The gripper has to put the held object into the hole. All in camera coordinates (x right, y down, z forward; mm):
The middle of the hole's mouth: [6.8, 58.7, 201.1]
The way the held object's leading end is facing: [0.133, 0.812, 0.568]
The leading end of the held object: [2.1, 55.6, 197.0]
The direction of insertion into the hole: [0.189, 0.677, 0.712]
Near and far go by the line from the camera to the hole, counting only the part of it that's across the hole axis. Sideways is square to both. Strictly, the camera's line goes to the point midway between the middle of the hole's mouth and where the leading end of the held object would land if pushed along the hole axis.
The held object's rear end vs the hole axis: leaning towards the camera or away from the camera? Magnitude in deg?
away, 10°

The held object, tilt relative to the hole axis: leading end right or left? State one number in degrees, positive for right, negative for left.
-6

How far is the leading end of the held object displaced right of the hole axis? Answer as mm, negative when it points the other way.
-3.7
